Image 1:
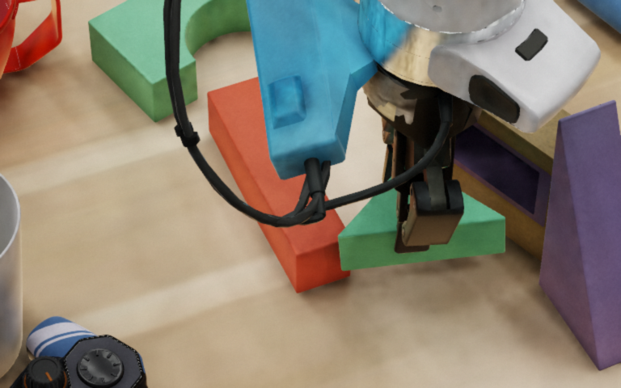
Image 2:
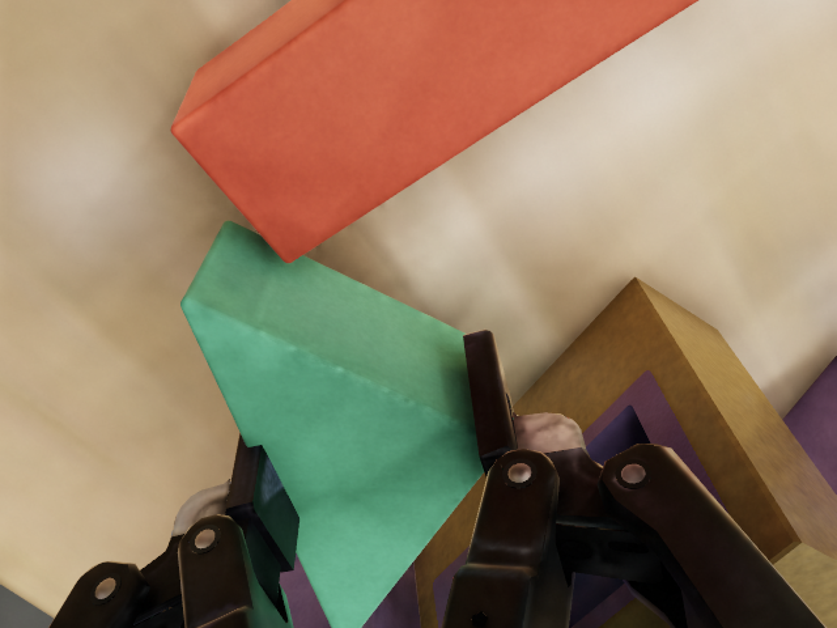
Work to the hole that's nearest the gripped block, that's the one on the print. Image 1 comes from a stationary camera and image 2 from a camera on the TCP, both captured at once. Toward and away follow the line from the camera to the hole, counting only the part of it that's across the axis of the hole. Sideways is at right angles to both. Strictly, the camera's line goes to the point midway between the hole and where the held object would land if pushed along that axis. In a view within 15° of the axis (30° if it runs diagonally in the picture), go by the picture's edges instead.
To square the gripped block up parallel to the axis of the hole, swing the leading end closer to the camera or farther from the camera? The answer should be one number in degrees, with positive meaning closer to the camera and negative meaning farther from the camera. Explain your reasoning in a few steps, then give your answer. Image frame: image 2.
If it were straight, the gripped block would be seen about 61° from end-on
It's seen about 71° from end-on
Its back end leans 71 - 61 = 10° farther from the camera, so its leading end points closer to the camera
So: -10

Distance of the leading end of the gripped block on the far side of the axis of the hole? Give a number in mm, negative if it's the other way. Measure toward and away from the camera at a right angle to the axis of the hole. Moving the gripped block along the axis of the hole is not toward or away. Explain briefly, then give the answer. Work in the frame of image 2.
Image 2: leading end at (420, 498), hole at (552, 556)
Image 1: leading end at (456, 204), hole at (489, 160)
Let g be the gap along the axis, d the offset away from image 2's camera, and s the offset downward in image 2
s ≈ -0.3 mm
In image 2 it looks 34.0 mm out along the axis: 0.79 g + 0.62 d = 34.0
In image 1 it looks 8.5 mm across the axis (down is positive): 0.92 d + 0.39 s = 8.5
Solving: g = 35.7 mm, d = 9.4 mm
So: +9.4
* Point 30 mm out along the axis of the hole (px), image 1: (457, 186)
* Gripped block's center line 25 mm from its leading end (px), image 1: (432, 232)
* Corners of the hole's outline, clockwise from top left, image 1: (445, 105), (539, 171), (533, 215), (442, 149)
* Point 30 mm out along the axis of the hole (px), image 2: (458, 515)
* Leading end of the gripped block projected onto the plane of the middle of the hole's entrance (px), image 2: (531, 546)
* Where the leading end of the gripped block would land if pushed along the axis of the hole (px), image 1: (495, 173)
